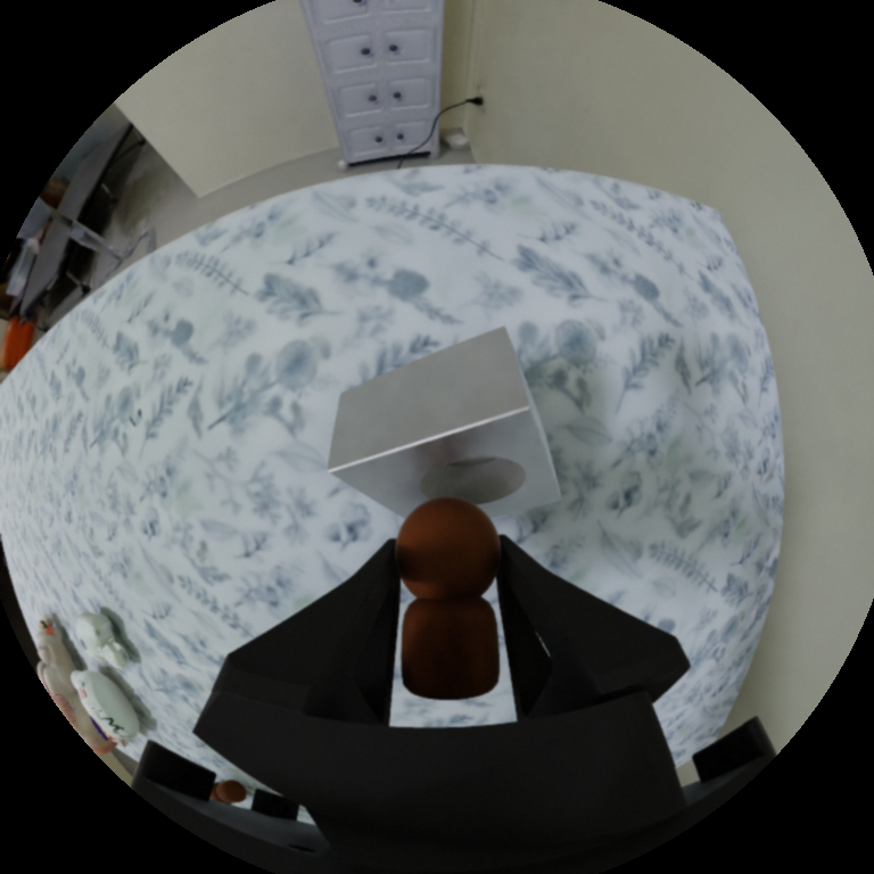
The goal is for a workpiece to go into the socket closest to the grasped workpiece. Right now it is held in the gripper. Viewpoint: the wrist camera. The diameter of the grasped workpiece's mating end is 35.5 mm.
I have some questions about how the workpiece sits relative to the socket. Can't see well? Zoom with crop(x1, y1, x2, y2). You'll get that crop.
crop(300, 330, 700, 730)
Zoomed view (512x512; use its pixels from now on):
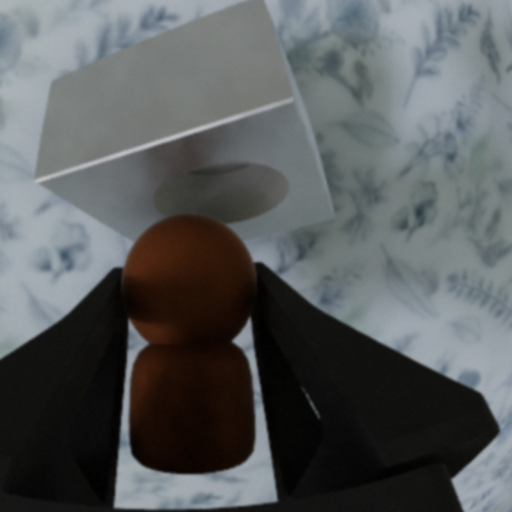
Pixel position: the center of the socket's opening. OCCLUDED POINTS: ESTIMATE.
x=221, y=198
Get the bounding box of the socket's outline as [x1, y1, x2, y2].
[153, 162, 288, 225]
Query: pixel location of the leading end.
x=187, y=215
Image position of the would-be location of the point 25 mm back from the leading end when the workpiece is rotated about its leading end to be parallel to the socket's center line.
x=192, y=303
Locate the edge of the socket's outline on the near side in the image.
x=221, y=162
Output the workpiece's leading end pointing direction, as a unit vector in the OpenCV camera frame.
[-0.02, -0.89, 0.46]
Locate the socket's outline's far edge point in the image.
x=221, y=224
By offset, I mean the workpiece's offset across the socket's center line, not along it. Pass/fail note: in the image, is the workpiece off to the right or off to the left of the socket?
Off to the left
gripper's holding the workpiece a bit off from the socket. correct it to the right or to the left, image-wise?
to the right
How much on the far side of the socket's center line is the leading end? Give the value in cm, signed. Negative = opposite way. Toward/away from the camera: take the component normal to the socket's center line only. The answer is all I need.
0.7
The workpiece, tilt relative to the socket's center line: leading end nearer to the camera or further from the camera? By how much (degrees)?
nearer, 8°
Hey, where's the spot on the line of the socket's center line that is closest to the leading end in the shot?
x=222, y=202
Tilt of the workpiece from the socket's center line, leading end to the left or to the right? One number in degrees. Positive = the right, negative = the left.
2
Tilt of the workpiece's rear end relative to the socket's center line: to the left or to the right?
left
